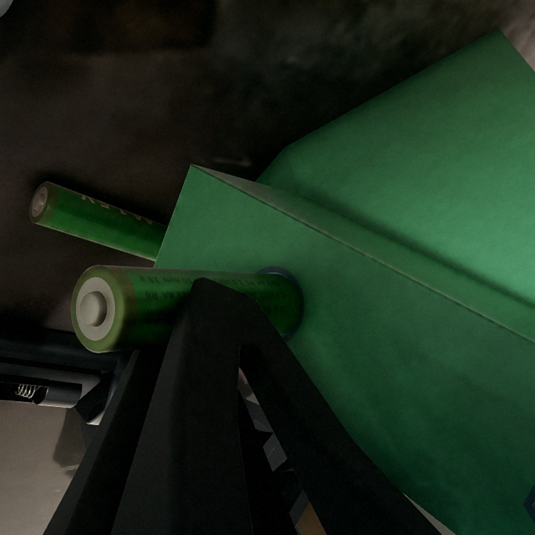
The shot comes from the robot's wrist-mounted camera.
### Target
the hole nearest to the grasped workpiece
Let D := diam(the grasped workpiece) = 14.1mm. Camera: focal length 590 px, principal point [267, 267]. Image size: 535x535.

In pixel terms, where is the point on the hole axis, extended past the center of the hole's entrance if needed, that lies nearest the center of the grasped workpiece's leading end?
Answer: [270, 306]
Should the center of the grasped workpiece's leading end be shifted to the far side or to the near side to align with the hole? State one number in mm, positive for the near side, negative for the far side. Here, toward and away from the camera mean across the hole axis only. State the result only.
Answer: -2
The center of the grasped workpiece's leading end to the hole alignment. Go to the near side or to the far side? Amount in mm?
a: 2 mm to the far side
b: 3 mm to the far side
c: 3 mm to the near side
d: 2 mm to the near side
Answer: a
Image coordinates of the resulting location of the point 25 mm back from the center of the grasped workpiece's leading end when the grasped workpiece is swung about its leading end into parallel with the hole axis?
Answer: [196, 302]
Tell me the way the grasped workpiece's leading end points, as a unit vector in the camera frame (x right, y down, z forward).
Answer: [0.61, 0.04, 0.79]
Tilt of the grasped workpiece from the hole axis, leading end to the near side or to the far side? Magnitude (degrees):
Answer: 1° to the far side
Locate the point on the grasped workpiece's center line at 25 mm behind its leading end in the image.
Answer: [198, 306]
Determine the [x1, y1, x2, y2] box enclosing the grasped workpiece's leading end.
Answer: [251, 273, 302, 336]
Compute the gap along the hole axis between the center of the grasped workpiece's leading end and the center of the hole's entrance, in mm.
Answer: 0
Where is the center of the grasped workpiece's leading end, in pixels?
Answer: [276, 305]
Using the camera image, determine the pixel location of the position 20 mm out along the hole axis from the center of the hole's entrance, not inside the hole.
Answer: [210, 304]
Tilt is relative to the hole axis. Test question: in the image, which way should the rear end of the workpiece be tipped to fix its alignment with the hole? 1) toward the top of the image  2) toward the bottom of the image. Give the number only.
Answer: 1
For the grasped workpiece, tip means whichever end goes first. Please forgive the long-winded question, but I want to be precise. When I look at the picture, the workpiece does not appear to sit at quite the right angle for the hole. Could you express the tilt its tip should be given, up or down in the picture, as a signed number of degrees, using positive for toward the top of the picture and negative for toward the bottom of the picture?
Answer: -2°
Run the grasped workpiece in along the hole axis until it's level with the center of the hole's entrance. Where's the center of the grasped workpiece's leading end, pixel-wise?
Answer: [277, 305]
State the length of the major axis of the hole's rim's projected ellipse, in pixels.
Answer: 68
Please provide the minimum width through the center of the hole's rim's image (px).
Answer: 53
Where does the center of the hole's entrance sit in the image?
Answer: [271, 306]
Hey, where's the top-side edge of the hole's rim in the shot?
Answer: [272, 272]
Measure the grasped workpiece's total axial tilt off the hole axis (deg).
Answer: 2
